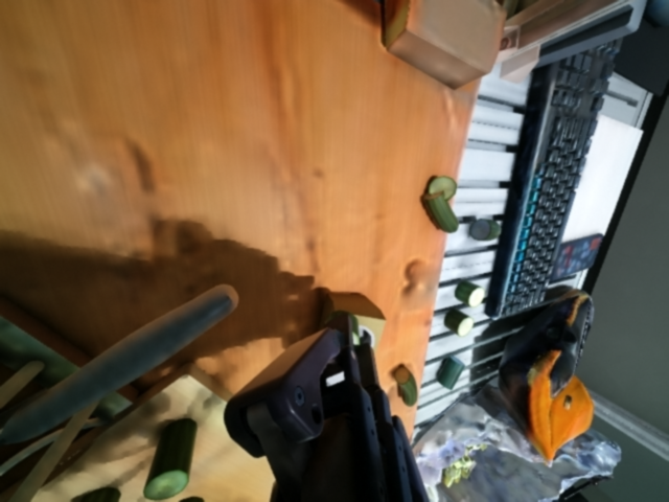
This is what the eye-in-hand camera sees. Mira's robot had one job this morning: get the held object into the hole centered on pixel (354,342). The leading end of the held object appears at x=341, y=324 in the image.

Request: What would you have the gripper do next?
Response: Swing the held object's tail end 8.9 degrees to the right and 2.3 degrees nearer to the camera, pivoting on its leading end. Move the held object 8.1 mm to the right and 24.6 mm further from the camera. Then slide it straight in.
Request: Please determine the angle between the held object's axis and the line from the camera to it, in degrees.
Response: 37.4 degrees
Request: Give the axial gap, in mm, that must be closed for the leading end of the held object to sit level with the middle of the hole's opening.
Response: 3.7 mm
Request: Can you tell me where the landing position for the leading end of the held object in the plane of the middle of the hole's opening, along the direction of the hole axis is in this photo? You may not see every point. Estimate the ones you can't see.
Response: x=341, y=322
